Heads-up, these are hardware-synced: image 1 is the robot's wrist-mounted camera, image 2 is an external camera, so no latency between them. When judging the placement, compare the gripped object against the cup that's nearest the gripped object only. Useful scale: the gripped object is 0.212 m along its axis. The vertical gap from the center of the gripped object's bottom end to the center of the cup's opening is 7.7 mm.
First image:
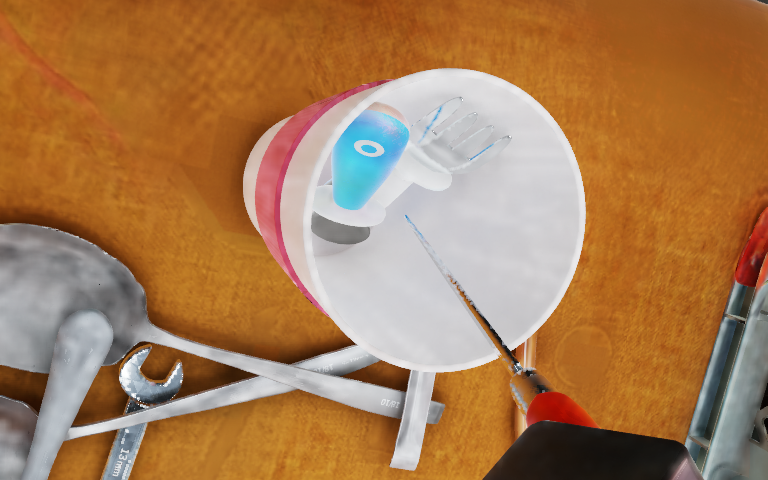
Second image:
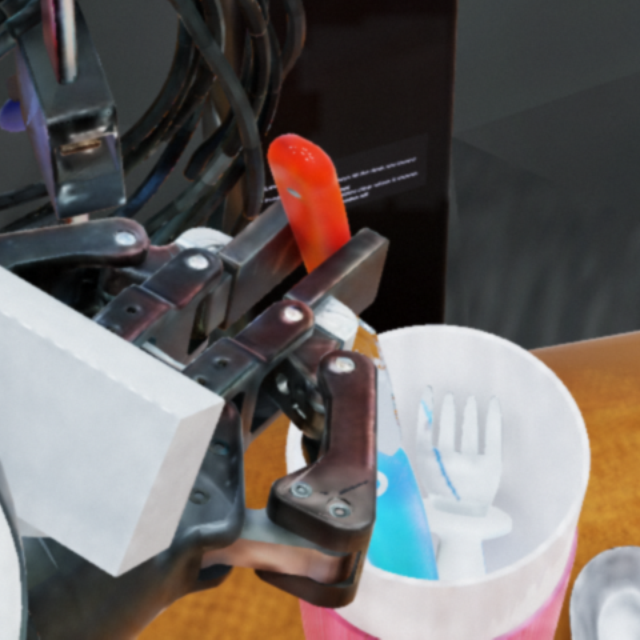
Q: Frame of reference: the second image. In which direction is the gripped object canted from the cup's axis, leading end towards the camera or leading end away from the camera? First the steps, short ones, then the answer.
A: Leading end at (384, 452)
50 mm back along its center line: (366, 391)
If it were straight, that would be at (385, 360)
The difference has a component of 29.6 px towards the camera
At about 3.05 px/mm, that's 29.6 / 3.05 = 9.7 mm
Its rear end leans asin(9.7 / 50) = 11° that way, so its leading end points away from the camera
=> Away
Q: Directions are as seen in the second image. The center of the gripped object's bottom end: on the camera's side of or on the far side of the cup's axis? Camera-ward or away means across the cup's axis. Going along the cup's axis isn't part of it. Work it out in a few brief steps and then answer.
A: The second image: leading end at (384, 452), cup at (438, 452)
The first image: leading end at (408, 221), cup at (452, 223)
Let g be the gap along the axis, d the offset away from the second image's camera, and s the offset to the right in the second image
s ≈ -15.6 mm
In the second image it looks -0.6 mm out along the axis: 0.52 g + 0.86 d + 0.01 s = -0.6
In the first image it looks 2.3 mm across the axis (down is positive): -0.98 d + 0.17 s = 2.3
Solving: g = 7.5 mm, d = -5.1 mm
=> Camera's side
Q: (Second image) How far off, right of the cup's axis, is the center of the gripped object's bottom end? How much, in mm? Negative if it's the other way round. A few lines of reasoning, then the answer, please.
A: Leading end at (384, 452), cup at (438, 452)
Gap along the axis ≈ 7.7 mm
Pushed straight in, it lands at (384, 466)
Its miss has a component of 53.3 px left
Scale that way ≈ 3.42 px/mm
Offset = 53.3 / 3.42 = 15.6 mm
=> -15.6
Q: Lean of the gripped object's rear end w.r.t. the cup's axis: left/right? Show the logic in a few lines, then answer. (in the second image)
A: Leading end at (384, 452)
50 mm back along its center line: (366, 391)
If it were straight, that would be at (385, 360)
The difference has a component of 18.5 px left
At about 3.6 px/mm, that's 18.5 / 3.6 = 5.1 mm
Its rear end leans asin(5.1 / 50) = 6° that way, so its leading end points right
=> Left
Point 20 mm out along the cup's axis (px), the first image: (480, 230)
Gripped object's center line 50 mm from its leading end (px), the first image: (445, 272)
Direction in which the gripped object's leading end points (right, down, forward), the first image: [-0.14, -0.25, 0.96]
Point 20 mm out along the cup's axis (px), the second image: (439, 416)
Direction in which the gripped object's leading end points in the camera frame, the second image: [0.10, 0.42, 0.90]
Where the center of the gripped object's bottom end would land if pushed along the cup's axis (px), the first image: (399, 218)
